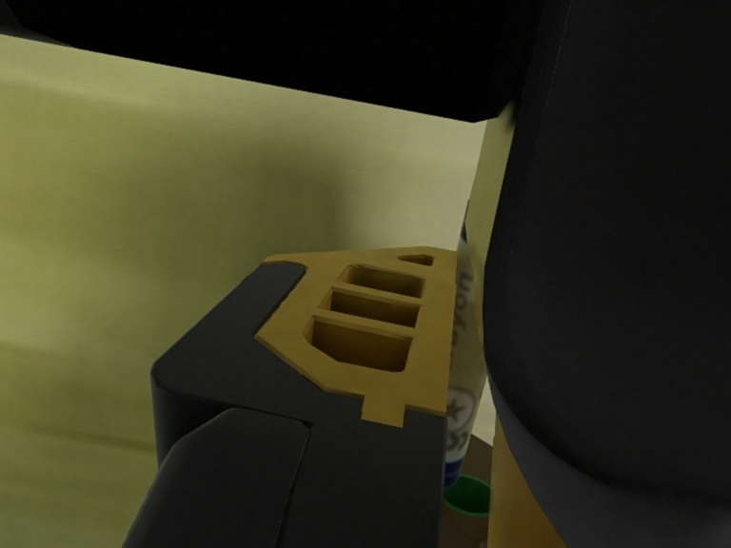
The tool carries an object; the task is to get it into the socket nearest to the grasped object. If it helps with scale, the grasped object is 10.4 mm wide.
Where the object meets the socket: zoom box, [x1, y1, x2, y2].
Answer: [260, 238, 570, 548]
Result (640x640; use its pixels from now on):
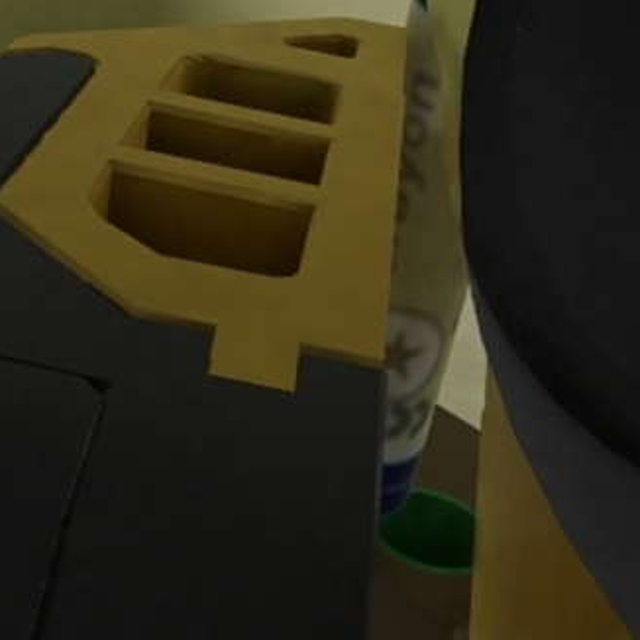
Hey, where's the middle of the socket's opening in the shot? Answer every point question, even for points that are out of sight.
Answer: (429, 528)
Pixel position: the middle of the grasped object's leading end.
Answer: (353, 488)
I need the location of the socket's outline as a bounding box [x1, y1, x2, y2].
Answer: [369, 492, 490, 568]
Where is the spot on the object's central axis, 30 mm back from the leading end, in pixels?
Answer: (422, 219)
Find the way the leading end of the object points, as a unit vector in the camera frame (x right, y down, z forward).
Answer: [-0.16, 0.88, 0.44]
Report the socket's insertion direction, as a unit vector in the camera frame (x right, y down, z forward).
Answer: [-0.18, 0.94, 0.30]
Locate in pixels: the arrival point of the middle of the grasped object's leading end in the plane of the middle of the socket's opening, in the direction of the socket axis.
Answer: (344, 523)
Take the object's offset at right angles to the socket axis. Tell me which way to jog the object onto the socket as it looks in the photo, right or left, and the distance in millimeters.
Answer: Right, 7.8 millimeters
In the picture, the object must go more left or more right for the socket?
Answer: More right
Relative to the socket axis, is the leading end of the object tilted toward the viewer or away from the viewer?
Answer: Away
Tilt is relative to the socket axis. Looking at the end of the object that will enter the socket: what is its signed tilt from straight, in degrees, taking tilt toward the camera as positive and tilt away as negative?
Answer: -8°
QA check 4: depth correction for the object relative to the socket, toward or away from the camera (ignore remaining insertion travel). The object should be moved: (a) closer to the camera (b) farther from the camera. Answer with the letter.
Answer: b
